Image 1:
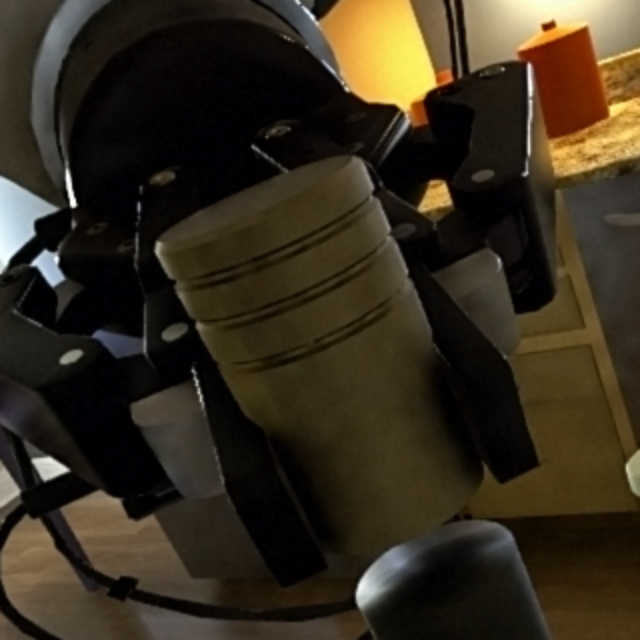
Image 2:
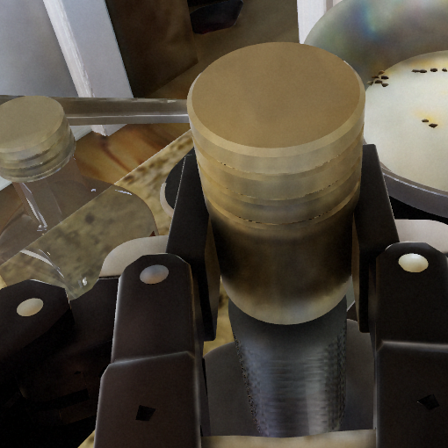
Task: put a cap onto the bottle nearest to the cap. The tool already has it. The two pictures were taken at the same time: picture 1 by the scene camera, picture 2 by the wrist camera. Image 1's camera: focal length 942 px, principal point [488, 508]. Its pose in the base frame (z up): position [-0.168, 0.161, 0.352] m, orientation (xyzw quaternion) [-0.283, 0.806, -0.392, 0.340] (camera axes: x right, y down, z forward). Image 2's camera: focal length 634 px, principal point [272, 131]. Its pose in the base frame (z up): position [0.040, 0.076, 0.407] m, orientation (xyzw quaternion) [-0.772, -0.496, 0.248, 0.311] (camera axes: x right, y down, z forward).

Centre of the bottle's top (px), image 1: [434, 568]
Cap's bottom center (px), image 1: [399, 499]
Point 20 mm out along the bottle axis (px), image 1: [391, 469]
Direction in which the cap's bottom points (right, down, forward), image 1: [0.34, 0.81, 0.48]
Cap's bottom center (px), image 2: [286, 265]
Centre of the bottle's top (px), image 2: [287, 302]
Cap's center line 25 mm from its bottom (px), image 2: [281, 191]
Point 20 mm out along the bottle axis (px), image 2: [281, 253]
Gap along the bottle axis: 15 mm
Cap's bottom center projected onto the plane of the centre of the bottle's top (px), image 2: [290, 301]
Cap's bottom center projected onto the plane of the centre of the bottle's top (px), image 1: [430, 571]
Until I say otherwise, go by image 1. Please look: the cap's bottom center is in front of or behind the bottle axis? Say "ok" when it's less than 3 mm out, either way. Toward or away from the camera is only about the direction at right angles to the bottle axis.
ok
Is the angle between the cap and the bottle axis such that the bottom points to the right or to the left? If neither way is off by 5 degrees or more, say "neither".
neither
